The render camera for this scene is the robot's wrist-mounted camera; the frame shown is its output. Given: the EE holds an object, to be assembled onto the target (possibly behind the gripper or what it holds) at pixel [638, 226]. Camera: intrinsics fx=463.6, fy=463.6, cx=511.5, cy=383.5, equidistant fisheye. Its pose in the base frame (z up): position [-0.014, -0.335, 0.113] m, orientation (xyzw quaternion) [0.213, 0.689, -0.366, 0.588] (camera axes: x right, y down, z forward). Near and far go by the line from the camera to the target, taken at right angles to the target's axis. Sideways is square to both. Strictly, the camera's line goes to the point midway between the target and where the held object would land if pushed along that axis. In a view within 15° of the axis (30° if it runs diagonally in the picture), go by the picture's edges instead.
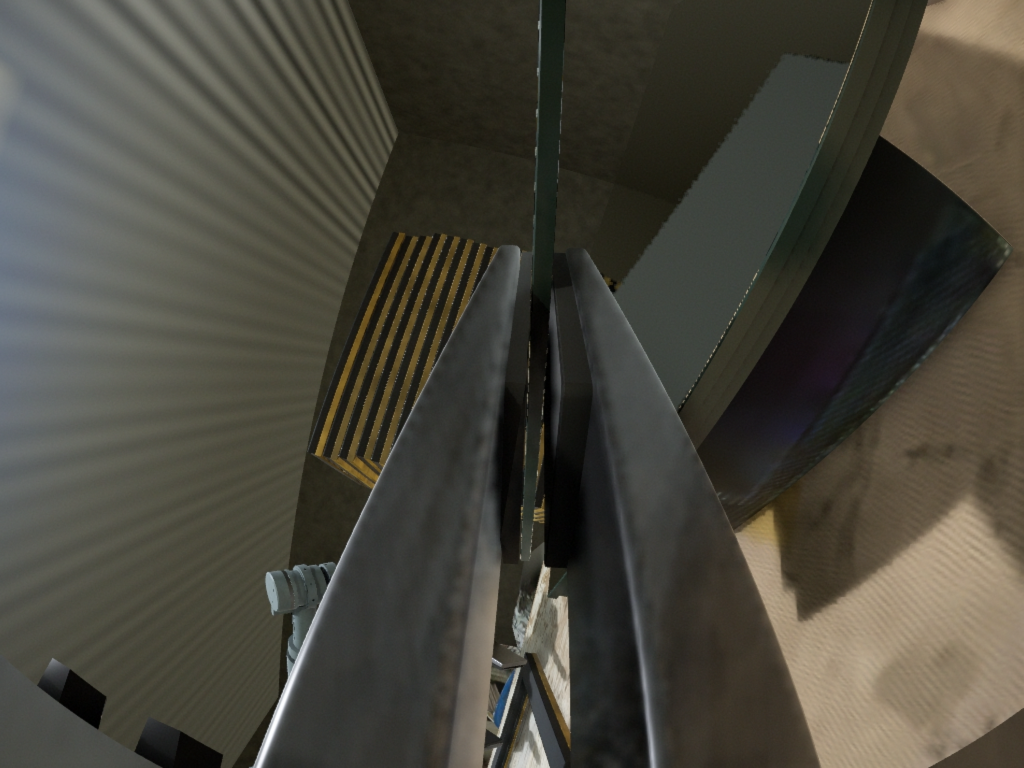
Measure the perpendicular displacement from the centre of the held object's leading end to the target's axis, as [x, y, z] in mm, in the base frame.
[-2.2, 6.4, 0.0]
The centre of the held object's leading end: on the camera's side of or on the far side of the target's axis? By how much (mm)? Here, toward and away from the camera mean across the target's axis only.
Far side, 7 mm
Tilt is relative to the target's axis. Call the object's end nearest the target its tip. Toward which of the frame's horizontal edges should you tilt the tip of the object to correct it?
Toward the bottom edge
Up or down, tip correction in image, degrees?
Down 13°
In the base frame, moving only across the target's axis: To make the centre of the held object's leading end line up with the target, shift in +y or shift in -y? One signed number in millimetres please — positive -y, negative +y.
-6
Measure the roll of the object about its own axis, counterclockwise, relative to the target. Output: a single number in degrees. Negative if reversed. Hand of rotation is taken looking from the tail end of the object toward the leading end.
-4
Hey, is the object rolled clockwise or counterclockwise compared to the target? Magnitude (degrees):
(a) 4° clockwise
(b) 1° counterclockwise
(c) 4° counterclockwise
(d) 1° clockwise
a
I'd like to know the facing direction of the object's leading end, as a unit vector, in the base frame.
[-0.21, -0.08, -0.97]
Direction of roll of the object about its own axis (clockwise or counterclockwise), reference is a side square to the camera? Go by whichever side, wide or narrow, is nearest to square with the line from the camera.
Clockwise
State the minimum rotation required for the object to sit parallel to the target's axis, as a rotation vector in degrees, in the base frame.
[5, -12, 0]
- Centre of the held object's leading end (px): [544, 198]
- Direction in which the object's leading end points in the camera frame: [1.00, 0.04, -0.04]
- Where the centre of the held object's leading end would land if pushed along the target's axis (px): [633, 225]
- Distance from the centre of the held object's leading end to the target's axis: 7 mm
